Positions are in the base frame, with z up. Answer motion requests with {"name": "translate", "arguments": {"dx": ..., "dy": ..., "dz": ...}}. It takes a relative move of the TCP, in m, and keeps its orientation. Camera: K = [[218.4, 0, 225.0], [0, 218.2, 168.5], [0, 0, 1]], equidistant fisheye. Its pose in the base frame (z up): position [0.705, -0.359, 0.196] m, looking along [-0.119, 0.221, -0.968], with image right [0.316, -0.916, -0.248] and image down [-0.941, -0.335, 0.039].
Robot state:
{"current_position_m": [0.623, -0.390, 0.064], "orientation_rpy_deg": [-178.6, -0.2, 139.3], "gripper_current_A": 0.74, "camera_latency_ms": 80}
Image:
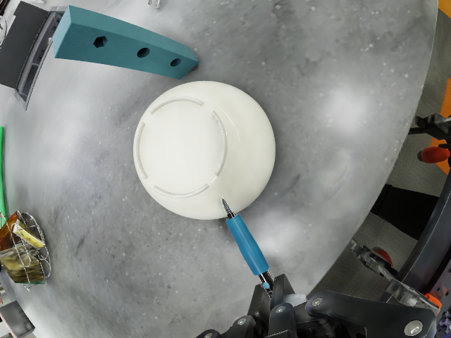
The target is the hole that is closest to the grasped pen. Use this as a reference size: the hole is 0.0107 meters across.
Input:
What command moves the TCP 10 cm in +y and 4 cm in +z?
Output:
{"name": "translate", "arguments": {"dx": 0.000, "dy": 0.100, "dz": 0.040}}
